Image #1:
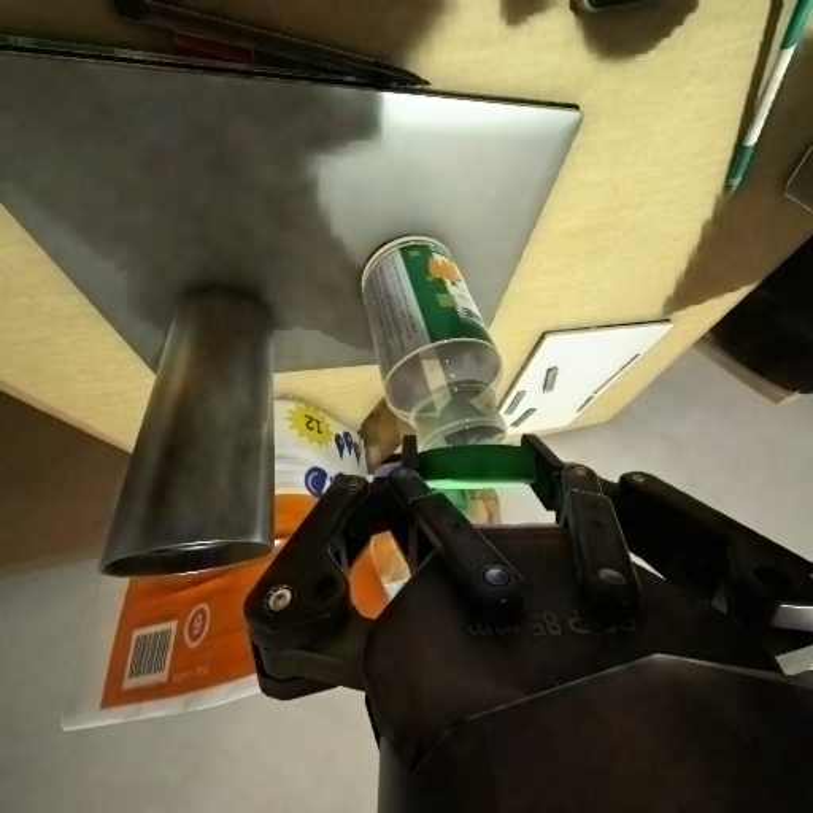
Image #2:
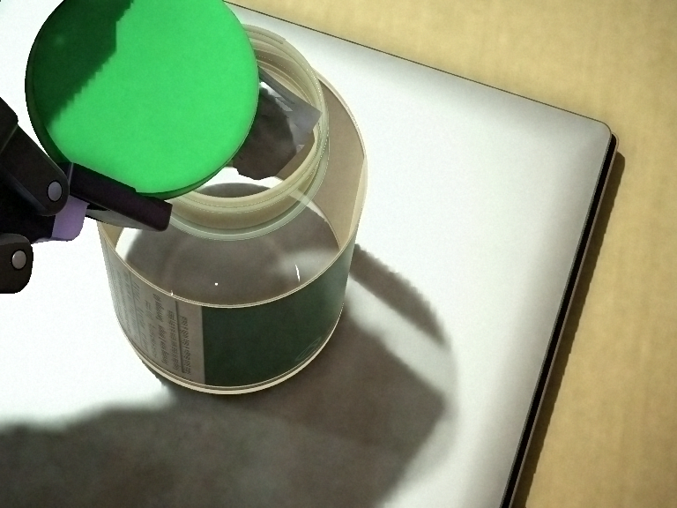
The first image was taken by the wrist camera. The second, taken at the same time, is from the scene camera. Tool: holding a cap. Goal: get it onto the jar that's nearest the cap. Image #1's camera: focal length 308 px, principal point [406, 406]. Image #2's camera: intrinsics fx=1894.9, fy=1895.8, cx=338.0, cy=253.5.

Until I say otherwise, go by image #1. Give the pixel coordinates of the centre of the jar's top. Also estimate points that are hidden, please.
[464, 446]
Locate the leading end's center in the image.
[471, 456]
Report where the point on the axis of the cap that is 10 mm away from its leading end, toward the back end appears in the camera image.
[473, 476]
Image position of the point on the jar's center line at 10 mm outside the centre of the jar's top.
[469, 462]
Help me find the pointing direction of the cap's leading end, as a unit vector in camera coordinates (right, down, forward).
[-0.01, -0.95, 0.32]
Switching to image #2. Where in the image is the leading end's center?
[140, 88]
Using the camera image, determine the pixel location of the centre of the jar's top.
[228, 110]
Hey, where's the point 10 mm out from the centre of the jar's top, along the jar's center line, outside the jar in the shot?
[228, 96]
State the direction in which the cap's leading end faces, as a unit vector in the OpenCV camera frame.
[-0.23, 0.06, 0.97]
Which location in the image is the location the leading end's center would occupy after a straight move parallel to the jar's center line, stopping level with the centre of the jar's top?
[142, 109]
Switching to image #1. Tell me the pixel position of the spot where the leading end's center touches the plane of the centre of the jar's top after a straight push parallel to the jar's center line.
[463, 431]
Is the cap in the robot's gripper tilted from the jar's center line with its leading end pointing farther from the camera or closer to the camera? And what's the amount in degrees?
9° closer
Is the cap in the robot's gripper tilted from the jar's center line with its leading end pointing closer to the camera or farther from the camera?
closer
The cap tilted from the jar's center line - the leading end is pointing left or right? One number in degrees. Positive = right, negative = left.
14
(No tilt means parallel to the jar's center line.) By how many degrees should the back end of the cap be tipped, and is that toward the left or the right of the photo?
14°, toward the right.
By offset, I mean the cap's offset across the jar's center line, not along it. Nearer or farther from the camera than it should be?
nearer
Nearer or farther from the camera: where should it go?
farther
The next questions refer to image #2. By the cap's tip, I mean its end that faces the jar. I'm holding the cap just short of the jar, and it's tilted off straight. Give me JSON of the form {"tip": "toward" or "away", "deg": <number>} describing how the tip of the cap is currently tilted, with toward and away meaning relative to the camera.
{"tip": "away", "deg": 14}
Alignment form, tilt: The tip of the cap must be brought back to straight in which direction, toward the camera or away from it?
The tip must be brought back 14° toward the camera.
